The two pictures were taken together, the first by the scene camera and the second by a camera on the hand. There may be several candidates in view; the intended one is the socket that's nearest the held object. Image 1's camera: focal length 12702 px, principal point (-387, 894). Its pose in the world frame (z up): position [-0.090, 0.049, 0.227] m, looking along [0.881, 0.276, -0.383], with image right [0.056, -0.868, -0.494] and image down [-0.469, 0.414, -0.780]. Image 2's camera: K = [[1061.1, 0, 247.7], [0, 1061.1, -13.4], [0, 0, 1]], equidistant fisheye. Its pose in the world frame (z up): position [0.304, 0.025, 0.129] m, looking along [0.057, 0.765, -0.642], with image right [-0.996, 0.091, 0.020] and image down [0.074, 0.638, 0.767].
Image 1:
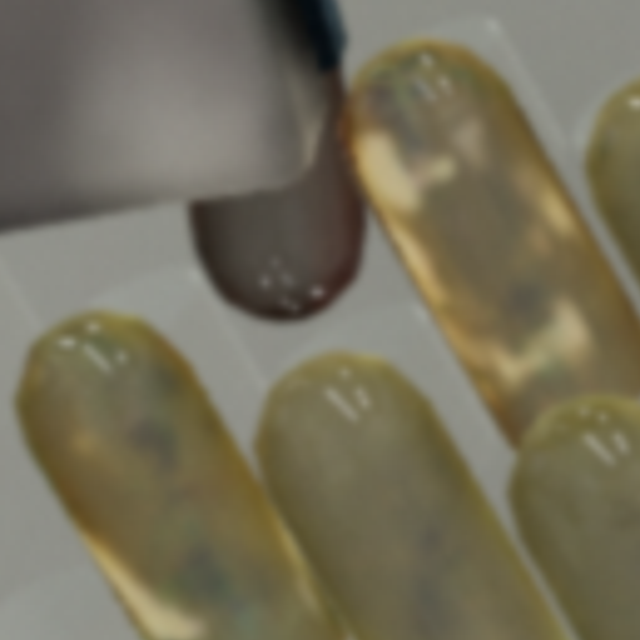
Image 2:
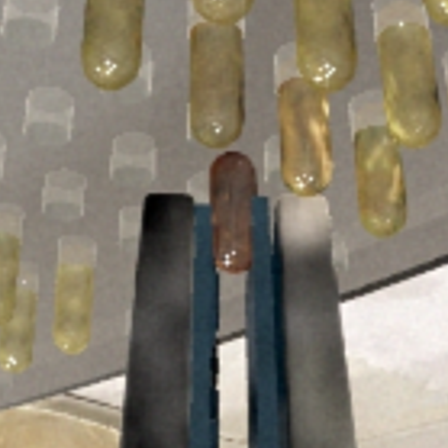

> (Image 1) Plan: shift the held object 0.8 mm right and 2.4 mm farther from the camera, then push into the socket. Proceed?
No. Tilt the held object's back end 18 deg left and 8 deg farther from the camera, pivoting on its leading end. Then make that move, and guide it straight in.
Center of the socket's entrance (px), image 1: (347, 357)
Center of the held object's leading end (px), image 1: (294, 311)
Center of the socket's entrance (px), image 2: (212, 137)
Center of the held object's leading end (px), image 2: (231, 159)
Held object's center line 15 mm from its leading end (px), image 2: (235, 239)
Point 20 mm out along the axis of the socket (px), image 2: (212, 275)
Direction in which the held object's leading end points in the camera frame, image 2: [-0.04, -0.51, 0.86]
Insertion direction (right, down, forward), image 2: [-0.02, -0.77, 0.64]
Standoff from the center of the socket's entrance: 3.5 mm
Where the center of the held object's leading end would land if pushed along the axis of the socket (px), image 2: (231, 136)
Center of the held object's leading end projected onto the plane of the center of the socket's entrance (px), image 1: (341, 391)
